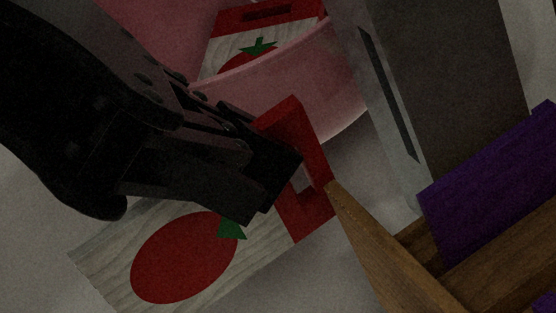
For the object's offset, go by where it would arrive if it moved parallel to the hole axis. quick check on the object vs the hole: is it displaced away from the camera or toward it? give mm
toward the camera, 4.5 mm
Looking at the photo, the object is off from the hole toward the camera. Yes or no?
Yes
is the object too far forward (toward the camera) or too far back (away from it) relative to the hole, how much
too far forward, 4.5 mm
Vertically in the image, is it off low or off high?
Low
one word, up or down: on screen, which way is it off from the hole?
down
